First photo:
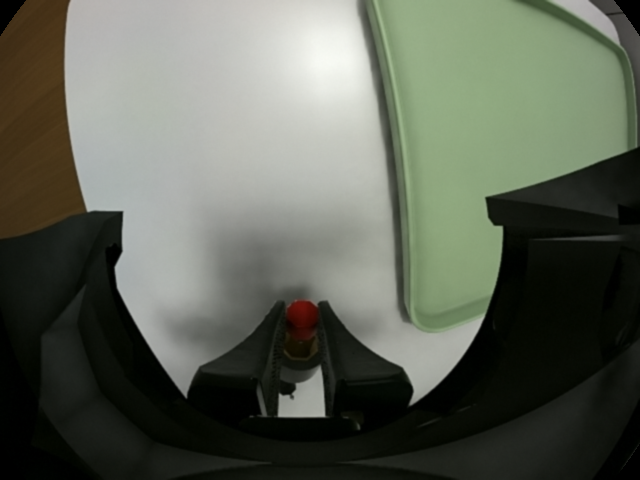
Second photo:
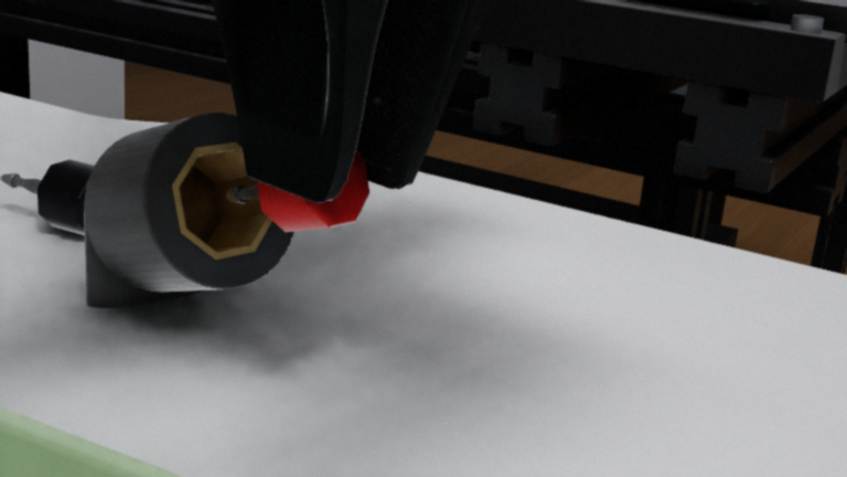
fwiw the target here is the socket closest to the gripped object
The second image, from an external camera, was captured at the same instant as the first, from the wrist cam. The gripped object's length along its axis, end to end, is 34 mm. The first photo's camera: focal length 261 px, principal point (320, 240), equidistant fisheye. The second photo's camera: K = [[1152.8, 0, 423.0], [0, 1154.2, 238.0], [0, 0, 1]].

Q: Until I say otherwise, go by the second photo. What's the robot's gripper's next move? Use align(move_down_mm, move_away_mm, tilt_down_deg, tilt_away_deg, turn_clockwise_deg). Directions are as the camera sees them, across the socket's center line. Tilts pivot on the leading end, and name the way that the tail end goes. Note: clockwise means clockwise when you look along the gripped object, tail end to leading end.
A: align(0.8, 0.4, -1, -6, 0)
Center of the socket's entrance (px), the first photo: (299, 342)
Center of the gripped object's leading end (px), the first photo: (300, 341)
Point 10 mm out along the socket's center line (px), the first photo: (301, 335)
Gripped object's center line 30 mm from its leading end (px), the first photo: (302, 317)
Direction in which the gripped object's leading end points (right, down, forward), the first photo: [-0.10, 0.74, 0.67]
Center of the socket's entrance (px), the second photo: (225, 200)
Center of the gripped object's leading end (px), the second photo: (229, 196)
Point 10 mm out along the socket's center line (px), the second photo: (250, 196)
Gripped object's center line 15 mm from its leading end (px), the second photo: (274, 189)
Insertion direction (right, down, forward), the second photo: [-0.65, 0.05, 0.76]
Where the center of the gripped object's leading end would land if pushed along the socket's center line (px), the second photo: (223, 197)
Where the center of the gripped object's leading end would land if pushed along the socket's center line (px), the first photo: (299, 343)
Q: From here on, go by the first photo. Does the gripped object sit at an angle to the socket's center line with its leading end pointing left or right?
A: Right
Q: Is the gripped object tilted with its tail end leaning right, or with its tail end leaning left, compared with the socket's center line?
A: Left
